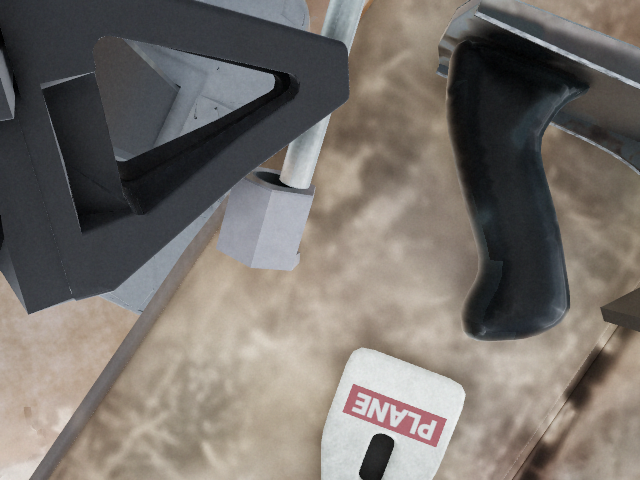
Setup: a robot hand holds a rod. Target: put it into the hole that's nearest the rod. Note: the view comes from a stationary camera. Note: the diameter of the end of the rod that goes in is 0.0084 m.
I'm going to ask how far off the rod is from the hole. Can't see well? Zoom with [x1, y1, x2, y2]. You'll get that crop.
[220, 110, 360, 250]
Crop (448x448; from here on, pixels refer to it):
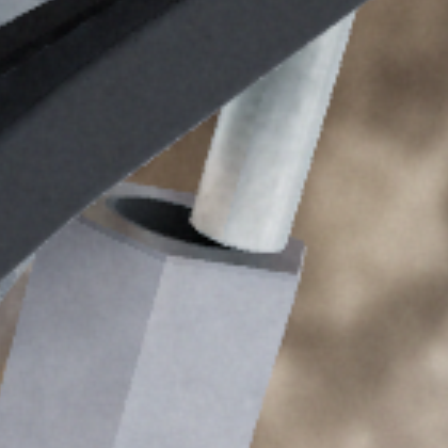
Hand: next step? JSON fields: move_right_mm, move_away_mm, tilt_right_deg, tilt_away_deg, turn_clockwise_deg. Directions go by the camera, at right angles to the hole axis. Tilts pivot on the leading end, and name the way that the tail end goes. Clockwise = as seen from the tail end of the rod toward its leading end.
{"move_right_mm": -4.7, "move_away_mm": 7.1, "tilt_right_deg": 0, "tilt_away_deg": 1, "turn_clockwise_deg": 0}
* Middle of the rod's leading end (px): [234, 241]
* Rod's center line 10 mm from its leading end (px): [268, 129]
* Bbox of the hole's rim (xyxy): [113, 197, 252, 248]
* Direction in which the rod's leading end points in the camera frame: [-0.29, 0.90, 0.32]
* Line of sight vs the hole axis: 77°
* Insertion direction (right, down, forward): [-0.28, 0.91, 0.30]
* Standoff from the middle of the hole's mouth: 1.4 mm
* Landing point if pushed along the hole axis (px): [230, 256]
